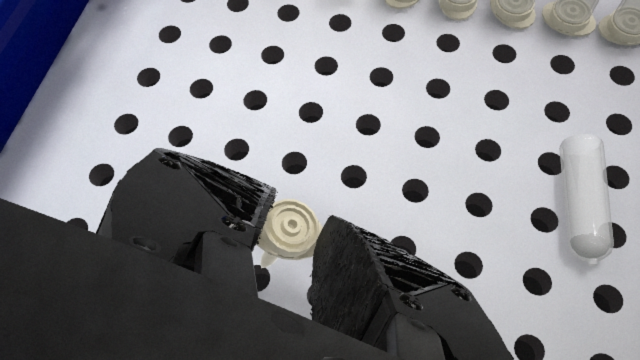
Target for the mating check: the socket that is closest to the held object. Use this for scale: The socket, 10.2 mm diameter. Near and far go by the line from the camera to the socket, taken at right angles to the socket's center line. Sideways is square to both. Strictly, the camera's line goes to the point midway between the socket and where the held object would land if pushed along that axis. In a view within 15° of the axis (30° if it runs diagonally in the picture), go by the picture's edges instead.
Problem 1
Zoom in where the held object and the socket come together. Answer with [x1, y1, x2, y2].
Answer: [230, 210, 330, 310]
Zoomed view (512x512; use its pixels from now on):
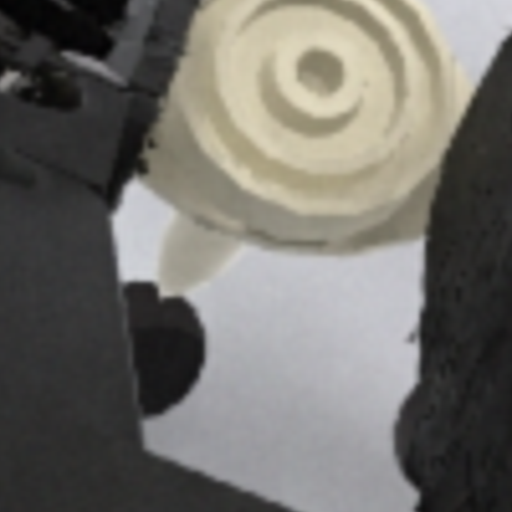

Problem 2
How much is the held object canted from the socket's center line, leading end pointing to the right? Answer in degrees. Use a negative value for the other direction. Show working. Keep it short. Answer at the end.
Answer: Leading end at [160, 297]
30 mm back along its center line: [279, 129]
If it were straight, that would be at [94, 146]
The difference has a component of 175.4 px to the right
At about 17.11 px/mm, that's 175.4 / 17.11 = 10.3 mm
Its back end leans asin(10.3 / 30) = 20° that way, so its leading end points to the left
Final answer: -20
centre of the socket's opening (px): [134, 350]
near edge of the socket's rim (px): [163, 413]
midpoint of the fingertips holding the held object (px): [330, 40]
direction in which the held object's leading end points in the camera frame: [-0.32, 0.46, 0.83]
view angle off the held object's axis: 24°
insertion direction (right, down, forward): [0.04, 0.43, 0.90]
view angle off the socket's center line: 18°
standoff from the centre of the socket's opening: 11.6 mm
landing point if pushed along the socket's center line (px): [181, 345]
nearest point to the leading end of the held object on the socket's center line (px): [111, 302]
